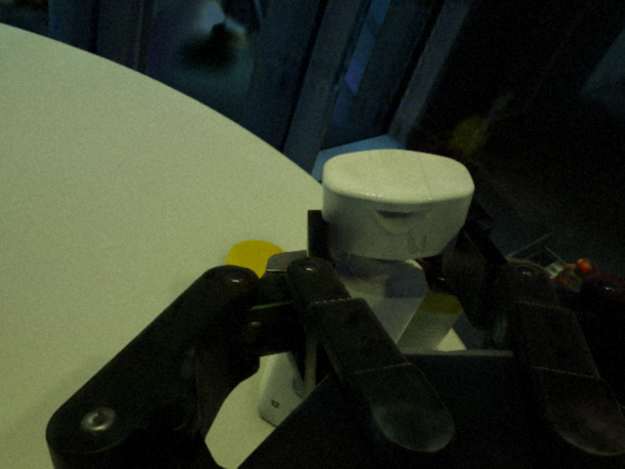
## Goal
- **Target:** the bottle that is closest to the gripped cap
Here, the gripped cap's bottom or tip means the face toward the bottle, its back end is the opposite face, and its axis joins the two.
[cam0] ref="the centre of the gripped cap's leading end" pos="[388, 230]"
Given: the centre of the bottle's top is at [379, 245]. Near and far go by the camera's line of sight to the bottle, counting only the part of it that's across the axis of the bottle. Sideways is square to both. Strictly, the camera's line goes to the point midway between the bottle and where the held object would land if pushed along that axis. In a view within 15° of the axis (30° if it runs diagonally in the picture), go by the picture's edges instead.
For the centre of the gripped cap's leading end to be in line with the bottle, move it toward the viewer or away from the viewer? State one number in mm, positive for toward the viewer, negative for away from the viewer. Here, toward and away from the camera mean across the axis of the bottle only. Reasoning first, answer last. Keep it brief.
Bottom at [388, 230], bottle at [379, 245]
Gap along the axis ≈ 9.3 mm
Pushed straight on, it lands at [378, 250]
Its miss has a component of 5.0 px toward the viewer
Scale that way ≈ 1.6 px/mm
Offset = 5.0 / 1.6 = 3.1 mm
Answer: -3.1

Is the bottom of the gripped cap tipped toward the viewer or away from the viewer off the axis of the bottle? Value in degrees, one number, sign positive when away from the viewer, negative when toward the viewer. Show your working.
Bottom at [388, 230]
20 mm back along its center line: [396, 181]
If it were straight, that would be at [412, 182]
The difference has a component of 3.5 px toward the viewer
At about 1.43 px/mm, that's 3.5 / 1.43 = 2.4 mm
Its back end leans asin(2.4 / 20) = 7° that way, so its bottom points away from the viewer
Answer: +7

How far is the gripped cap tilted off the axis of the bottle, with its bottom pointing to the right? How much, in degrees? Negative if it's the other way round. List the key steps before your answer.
Bottom at [388, 230]
20 mm back along its center line: [396, 181]
If it were straight, that would be at [412, 182]
The difference has a component of 14.3 px to the left
At about 3.2 px/mm, that's 14.3 / 3.2 = 4.5 mm
Its back end leans asin(4.5 / 20) = 13° that way, so its bottom points to the right
Answer: +13

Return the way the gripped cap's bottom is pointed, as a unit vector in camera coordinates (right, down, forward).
[-0.03, 0.77, 0.64]
